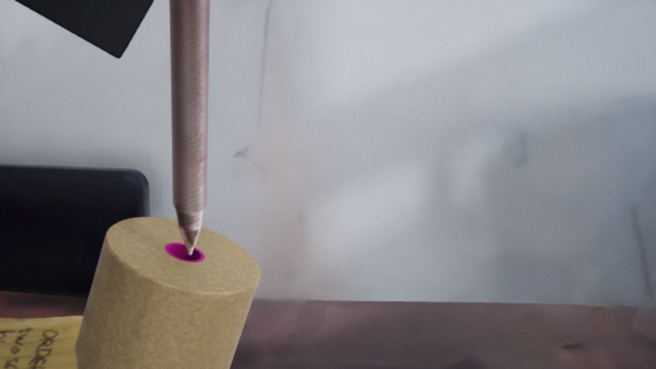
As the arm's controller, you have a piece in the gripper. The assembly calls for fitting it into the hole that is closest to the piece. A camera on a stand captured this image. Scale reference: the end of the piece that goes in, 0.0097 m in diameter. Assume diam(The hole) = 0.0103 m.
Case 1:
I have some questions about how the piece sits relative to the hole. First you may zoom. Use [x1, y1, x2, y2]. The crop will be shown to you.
[120, 170, 270, 320]
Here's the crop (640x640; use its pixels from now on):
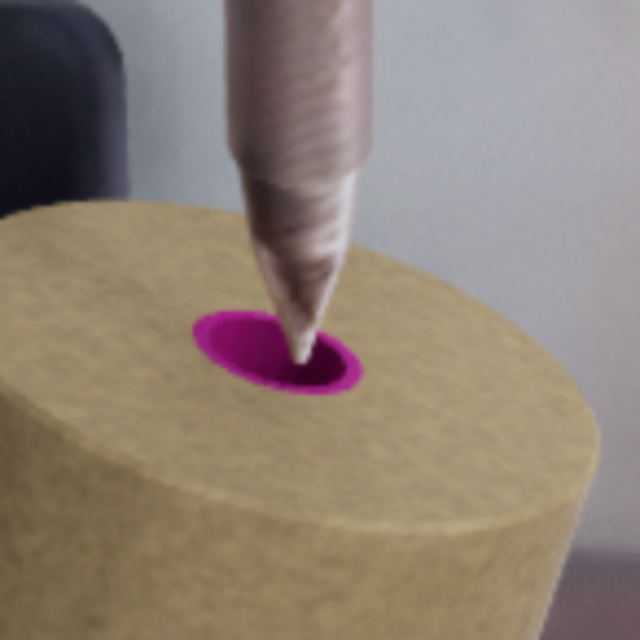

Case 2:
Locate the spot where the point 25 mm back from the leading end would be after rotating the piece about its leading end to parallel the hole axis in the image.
[397, 40]

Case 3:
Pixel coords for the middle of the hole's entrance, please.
[277, 351]

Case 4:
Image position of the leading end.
[300, 359]

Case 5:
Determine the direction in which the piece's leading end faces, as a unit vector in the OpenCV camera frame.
[-0.10, 0.77, 0.64]

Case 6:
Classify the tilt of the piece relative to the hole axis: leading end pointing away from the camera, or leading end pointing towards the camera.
away

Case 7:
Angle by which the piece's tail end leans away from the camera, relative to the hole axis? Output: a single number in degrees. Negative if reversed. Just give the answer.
-21.4

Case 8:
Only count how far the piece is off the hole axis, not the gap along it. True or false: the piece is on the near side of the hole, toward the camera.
True

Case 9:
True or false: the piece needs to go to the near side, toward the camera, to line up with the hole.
False

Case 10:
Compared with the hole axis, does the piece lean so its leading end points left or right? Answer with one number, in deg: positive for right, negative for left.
12.1

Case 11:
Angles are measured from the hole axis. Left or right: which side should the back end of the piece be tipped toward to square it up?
Right

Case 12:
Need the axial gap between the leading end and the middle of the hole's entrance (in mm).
3.4 mm

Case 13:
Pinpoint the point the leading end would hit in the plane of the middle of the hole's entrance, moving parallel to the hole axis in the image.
[287, 401]

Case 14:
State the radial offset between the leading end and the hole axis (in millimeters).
8.0 mm
